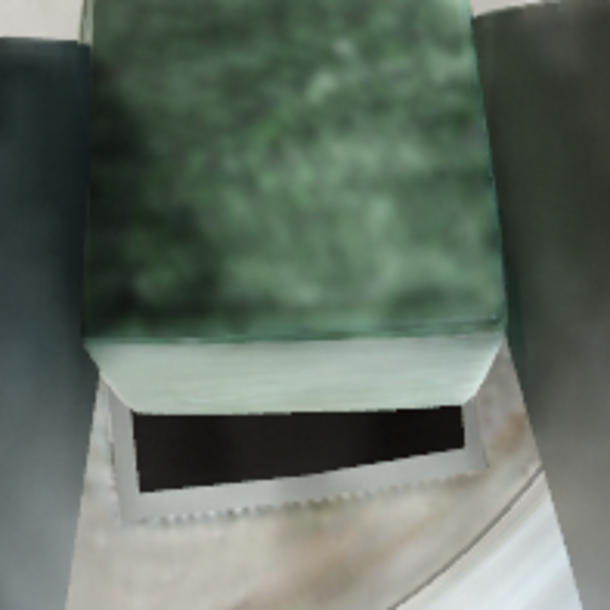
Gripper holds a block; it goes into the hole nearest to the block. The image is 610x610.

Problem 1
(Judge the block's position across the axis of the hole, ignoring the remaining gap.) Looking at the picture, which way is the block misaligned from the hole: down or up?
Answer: Up

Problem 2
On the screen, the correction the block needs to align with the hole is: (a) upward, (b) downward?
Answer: (b) downward

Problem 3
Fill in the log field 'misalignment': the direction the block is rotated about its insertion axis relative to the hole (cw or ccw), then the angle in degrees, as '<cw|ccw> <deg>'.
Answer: cw 8

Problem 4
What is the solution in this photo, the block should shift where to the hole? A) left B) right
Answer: A

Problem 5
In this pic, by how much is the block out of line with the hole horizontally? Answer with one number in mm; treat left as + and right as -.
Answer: -1.8 mm

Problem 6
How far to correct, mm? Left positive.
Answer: 1.8 mm
